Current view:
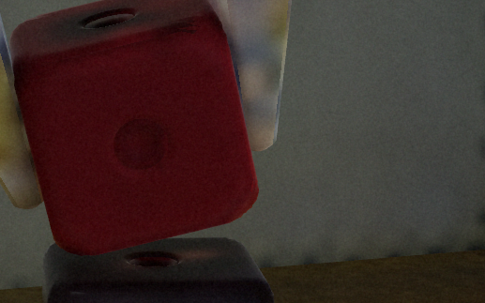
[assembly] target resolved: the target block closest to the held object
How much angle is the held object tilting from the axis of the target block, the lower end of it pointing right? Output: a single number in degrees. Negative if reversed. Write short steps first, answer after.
Lower end at (153, 209)
30 mm back along its center line: (112, 36)
If it were straight, that would be at (151, 27)
The difference has a component of 38.8 px left
At about 6.27 px/mm, that's 38.8 / 6.27 = 6.2 mm
Its tail end leans asin(6.2 / 30) = 12° that way, so its lower end points right
Answer: 12
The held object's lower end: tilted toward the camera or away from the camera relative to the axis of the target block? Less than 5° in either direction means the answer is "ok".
away
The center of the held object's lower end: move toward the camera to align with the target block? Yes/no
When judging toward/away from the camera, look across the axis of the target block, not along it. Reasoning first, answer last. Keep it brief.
Lower end at (153, 209), target block at (151, 257)
Gap along the axis ≈ 7.5 mm
Pushed straight on, it lands at (153, 254)
Its miss has a component of 2.7 px away from the camera
Scale that way ≈ 1.44 px/mm
Offset = 2.7 / 1.44 = 1.9 mm
Answer: yes
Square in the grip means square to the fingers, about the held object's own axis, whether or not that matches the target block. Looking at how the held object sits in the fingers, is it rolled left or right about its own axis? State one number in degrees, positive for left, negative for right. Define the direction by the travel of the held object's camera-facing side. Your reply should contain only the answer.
1
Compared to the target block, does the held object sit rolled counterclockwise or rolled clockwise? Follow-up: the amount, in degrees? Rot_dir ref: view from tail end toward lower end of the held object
clockwise, 1°
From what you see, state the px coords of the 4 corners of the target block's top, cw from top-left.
(45, 237), (238, 231), (269, 279), (52, 286)
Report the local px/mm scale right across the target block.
6.1
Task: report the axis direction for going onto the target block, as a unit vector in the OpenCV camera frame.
[0.01, 0.98, 0.20]
